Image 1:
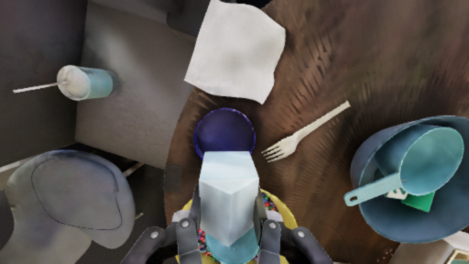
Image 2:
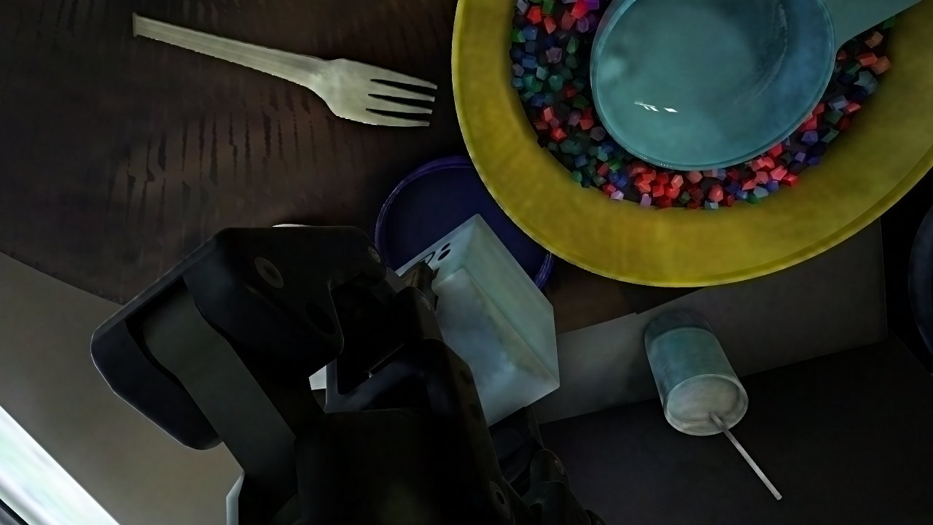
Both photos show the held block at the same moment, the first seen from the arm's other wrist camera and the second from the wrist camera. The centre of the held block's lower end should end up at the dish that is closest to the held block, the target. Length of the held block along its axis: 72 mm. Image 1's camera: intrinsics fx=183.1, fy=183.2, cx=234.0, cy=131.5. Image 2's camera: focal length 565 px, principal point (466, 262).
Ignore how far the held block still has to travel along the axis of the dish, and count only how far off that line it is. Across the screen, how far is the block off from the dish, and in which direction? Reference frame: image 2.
5.1 mm to the right

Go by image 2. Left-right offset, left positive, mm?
-5.1 mm

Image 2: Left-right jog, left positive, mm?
5.1 mm

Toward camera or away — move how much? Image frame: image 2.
17.4 mm away from the camera.

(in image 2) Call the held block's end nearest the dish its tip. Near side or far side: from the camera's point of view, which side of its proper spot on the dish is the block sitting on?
Near side

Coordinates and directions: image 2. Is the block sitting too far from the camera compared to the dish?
No

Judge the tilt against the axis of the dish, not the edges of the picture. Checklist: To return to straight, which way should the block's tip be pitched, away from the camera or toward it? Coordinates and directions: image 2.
The tip should be pitched 8.2° toward the camera.
